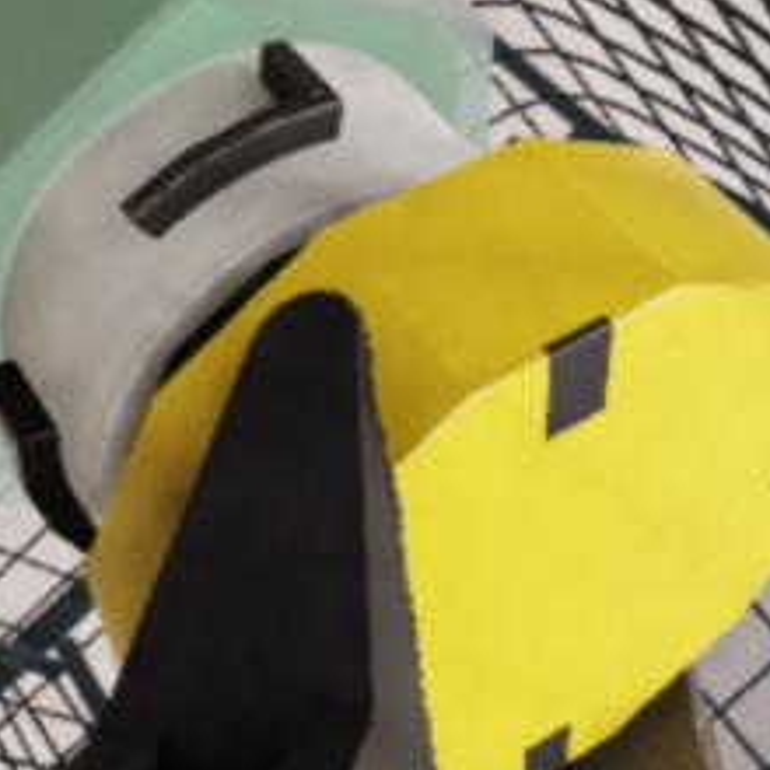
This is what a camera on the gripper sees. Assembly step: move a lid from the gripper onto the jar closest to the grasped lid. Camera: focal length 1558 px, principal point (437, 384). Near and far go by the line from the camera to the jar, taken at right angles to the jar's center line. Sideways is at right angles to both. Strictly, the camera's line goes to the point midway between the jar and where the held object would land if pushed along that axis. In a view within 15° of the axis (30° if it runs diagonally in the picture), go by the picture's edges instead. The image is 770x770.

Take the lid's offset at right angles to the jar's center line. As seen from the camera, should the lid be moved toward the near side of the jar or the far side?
near
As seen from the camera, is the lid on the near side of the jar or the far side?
far
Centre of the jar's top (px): (340, 398)
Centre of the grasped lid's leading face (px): (432, 449)
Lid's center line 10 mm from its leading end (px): (501, 531)
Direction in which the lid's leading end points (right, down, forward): [-0.55, -0.64, 0.54]
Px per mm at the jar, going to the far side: 6.7
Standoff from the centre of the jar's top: 9 mm
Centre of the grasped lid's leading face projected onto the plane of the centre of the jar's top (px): (379, 383)
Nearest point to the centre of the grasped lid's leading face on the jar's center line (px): (393, 465)
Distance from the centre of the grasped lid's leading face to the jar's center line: 4 mm
